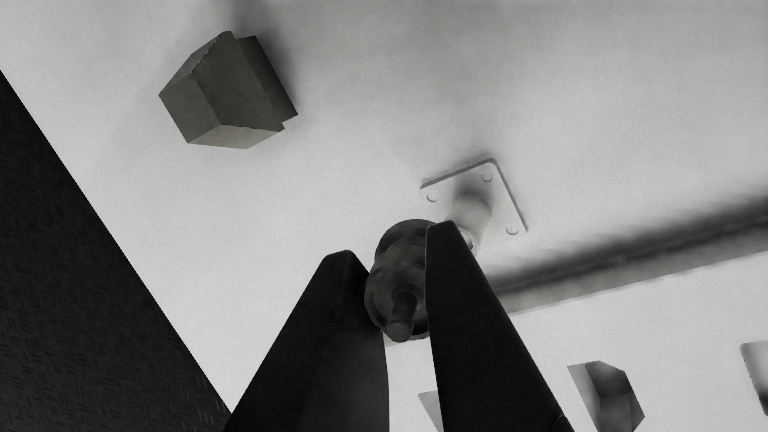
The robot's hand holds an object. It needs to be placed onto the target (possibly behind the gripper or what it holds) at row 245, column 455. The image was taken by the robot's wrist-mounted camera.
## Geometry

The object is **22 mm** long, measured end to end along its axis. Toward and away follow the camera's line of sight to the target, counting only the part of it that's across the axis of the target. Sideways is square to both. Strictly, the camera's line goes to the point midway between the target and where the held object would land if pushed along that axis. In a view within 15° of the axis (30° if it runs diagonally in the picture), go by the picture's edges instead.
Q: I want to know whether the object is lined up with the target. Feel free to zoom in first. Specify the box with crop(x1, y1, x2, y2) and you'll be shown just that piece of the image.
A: crop(320, 170, 520, 370)
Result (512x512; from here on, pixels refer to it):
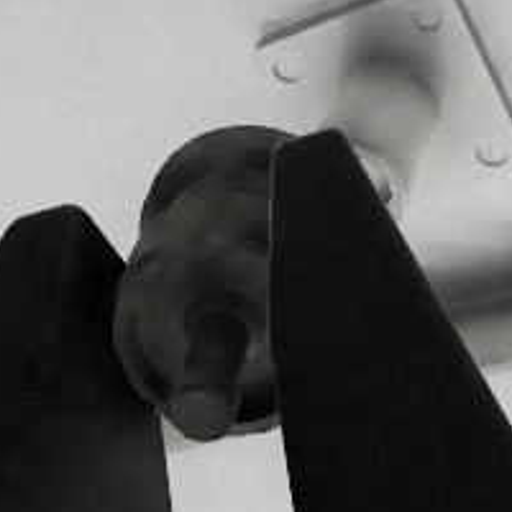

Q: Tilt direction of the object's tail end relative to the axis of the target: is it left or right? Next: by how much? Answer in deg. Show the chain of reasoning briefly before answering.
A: Leading end at (253, 222)
20 mm back along its center line: (206, 391)
If it were straight, that would be at (151, 393)
The difference has a component of 47.5 px right
At about 18.63 px/mm, that's 47.5 / 18.63 = 2.5 mm
Its tail end leans asin(2.5 / 20) = 7° that way, so its leading end points left
Answer: 7 degrees right

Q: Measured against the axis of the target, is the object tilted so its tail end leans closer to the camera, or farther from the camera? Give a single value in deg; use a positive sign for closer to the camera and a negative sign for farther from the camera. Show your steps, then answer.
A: Leading end at (253, 222)
20 mm back along its center line: (206, 391)
If it were straight, that would be at (151, 393)
The difference has a component of 26.5 px closer to the camera
At about 14.28 px/mm, that's 26.5 / 14.28 = 1.9 mm
Its tail end leans asin(1.9 / 20) = 5° that way, so its leading end points farther from the camera
Answer: 5

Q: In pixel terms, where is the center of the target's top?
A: (346, 194)

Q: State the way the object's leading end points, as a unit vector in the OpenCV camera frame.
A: [0.19, -0.38, 0.90]

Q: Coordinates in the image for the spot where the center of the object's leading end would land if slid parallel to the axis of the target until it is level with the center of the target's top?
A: (282, 174)

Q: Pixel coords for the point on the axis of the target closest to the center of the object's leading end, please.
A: (322, 243)
